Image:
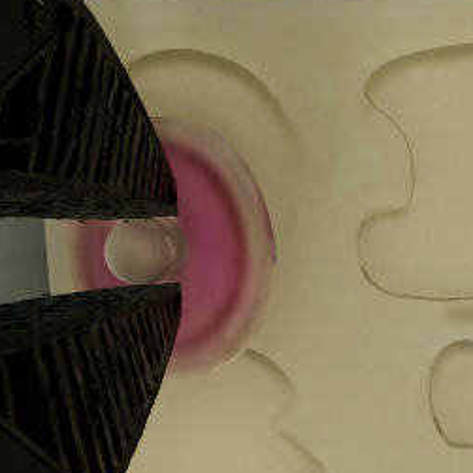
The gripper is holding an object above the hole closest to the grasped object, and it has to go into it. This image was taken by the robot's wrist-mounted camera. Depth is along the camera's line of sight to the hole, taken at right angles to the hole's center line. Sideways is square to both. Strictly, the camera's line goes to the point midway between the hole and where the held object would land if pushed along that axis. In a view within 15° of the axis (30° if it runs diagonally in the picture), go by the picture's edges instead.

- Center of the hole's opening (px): (187, 178)
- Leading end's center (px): (171, 246)
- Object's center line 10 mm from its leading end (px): (133, 256)
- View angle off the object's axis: 38°
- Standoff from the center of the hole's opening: 7.7 mm
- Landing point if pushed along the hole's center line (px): (185, 240)
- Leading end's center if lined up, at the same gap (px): (173, 182)
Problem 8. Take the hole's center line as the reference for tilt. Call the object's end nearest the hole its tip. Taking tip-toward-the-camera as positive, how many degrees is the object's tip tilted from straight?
18 degrees
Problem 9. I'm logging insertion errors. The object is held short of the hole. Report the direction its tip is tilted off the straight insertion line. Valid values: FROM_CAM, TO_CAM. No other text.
TO_CAM
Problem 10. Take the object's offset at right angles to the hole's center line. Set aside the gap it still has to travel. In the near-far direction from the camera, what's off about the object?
It's too far from the camera.
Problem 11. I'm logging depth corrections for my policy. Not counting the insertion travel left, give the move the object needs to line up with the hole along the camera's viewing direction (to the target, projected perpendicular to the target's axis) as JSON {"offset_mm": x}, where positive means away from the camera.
{"offset_mm": -4.5}
